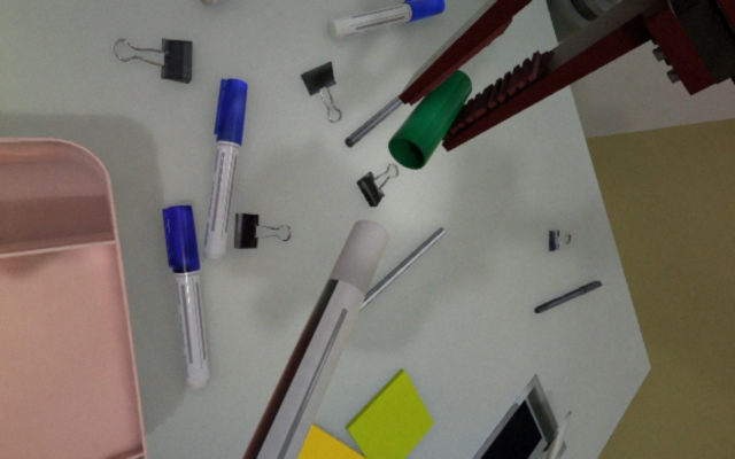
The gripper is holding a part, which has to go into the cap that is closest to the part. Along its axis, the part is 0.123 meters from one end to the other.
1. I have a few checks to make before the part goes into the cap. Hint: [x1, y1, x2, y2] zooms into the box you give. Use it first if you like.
[210, 40, 540, 370]
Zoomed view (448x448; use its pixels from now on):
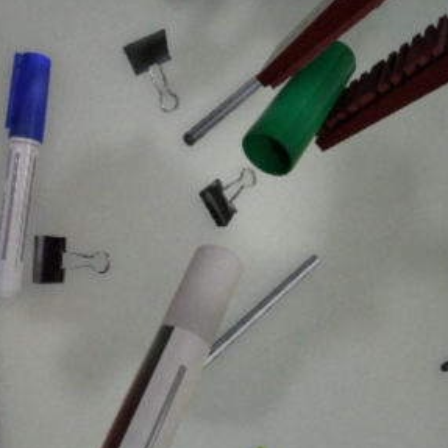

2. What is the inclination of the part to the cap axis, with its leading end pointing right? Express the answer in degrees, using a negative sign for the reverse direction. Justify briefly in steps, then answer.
Leading end at (220,258)
30 mm back along its center line: (173,362)
If it were straight, that would be at (154,353)
The difference has a component of 20.5 px right
At about 4.27 px/mm, that's 20.5 / 4.27 = 4.8 mm
Its back end leans asin(4.8 / 30) = 9° that way, so its leading end points left
=> -9

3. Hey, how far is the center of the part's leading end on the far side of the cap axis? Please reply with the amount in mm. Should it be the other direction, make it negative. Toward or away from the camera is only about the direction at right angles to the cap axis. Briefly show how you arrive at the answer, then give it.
Leading end at (220,258), cap at (267,154)
Gap along the axis ≈ 31.0 mm
Pushed straight in, it lands at (276,176)
Its miss has a component of 12.2 px away from the camera
Scale that way ≈ 2.17 px/mm
Offset = 12.2 / 2.17 = 5.6 mm
=> 5.6

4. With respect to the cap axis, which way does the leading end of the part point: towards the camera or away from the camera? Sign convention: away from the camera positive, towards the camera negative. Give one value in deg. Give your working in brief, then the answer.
Leading end at (220,258)
30 mm back along its center line: (173,362)
If it were straight, that would be at (154,353)
The difference has a component of 1.7 px towards the camera
At about 1.08 px/mm, that's 1.7 / 1.08 = 1.6 mm
Its back end leans asin(1.6 / 30) = 3° that way, so its leading end points away from the camera
=> 3

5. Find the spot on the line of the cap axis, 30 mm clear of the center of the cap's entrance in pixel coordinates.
(209,234)

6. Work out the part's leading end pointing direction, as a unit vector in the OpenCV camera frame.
[0.37, -0.81, 0.47]
